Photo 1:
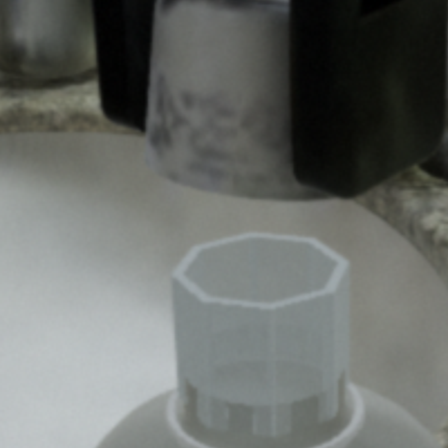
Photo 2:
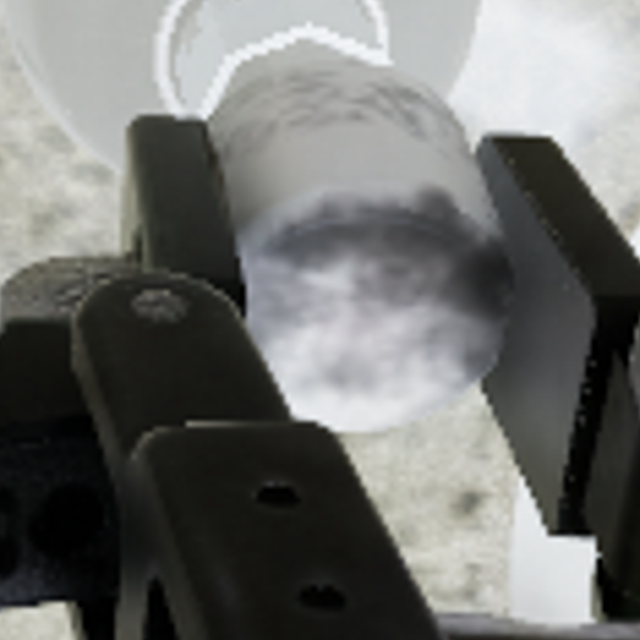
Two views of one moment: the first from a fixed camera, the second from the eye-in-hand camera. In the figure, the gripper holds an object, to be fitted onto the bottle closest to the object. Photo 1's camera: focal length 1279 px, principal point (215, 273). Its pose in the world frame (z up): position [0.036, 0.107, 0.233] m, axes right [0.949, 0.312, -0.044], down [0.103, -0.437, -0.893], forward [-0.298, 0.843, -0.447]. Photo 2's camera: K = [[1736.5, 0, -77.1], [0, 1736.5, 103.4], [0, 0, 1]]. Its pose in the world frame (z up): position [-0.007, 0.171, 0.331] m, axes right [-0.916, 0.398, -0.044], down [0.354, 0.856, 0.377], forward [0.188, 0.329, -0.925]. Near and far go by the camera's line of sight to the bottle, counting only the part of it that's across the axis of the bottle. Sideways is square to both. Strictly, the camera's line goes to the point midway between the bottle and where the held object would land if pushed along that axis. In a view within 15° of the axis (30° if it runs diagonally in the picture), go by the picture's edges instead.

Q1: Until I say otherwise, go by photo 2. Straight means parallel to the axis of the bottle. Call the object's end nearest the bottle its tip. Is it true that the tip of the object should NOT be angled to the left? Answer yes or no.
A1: no
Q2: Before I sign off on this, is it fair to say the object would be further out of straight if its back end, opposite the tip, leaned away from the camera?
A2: Yes
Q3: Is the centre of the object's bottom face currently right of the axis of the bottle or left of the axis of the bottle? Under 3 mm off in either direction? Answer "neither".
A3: neither
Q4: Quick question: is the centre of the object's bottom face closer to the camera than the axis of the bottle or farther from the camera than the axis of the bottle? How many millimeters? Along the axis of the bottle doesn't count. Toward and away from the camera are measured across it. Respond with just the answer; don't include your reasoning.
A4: Farther, 0.3 mm
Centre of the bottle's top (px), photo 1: (261, 267)
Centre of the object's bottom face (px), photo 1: (257, 167)
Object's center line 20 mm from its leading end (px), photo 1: (273, 7)
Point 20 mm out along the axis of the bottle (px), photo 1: (256, 122)
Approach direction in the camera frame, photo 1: [0.04, 0.89, 0.45]
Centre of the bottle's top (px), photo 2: (300, 127)
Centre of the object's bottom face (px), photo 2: (325, 183)
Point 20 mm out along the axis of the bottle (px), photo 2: (333, 208)
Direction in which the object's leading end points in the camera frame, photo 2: [0.06, -0.53, 0.84]
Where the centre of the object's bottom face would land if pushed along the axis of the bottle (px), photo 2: (303, 128)
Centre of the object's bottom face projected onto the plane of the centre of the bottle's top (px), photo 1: (260, 266)
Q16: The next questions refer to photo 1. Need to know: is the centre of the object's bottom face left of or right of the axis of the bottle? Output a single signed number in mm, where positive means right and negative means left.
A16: -0.1
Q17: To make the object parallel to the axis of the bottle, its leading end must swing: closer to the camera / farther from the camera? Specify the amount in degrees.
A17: Farther, 7 degrees
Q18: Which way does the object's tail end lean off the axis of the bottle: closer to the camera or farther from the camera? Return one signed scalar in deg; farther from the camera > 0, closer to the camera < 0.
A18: 7
